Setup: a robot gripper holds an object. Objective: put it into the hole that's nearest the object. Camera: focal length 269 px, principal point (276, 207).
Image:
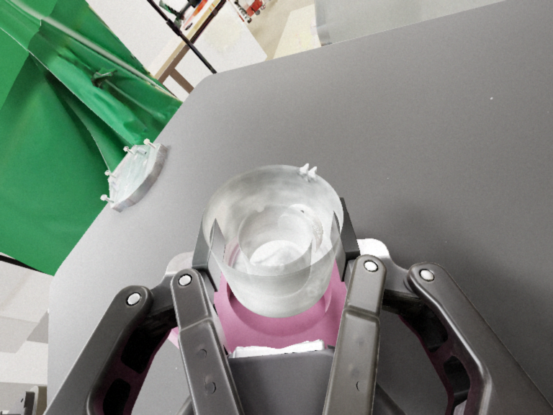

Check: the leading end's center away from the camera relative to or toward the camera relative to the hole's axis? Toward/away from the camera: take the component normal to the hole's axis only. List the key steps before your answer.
Leading end at (279, 266), hole at (279, 282)
Gap along the axis ≈ 6.7 mm
Pushed straight in, it lands at (278, 273)
Its miss has a component of 9.2 px away from the camera
Scale that way ≈ 1.52 px/mm
Offset = 9.2 / 1.52 = 6.1 mm
Answer: away

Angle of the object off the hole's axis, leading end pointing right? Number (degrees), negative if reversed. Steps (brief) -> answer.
Leading end at (279, 266)
30 mm back along its center line: (275, 236)
If it were straight, that would be at (283, 231)
The difference has a component of 6.9 px left
At about 2.06 px/mm, that's 6.9 / 2.06 = 3.3 mm
Its tail end leans asin(3.3 / 30) = 6° that way, so its leading end points right
Answer: 6

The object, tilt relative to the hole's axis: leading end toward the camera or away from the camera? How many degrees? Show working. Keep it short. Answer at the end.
Leading end at (279, 266)
30 mm back along its center line: (275, 236)
If it were straight, that would be at (283, 231)
The difference has a component of 5.9 px toward the camera
At about 1.56 px/mm, that's 5.9 / 1.56 = 3.8 mm
Its tail end leans asin(3.8 / 30) = 7° that way, so its leading end points away from the camera
Answer: 7 deg away
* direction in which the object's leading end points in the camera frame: [0.07, 0.64, 0.76]
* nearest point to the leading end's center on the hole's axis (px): (280, 275)
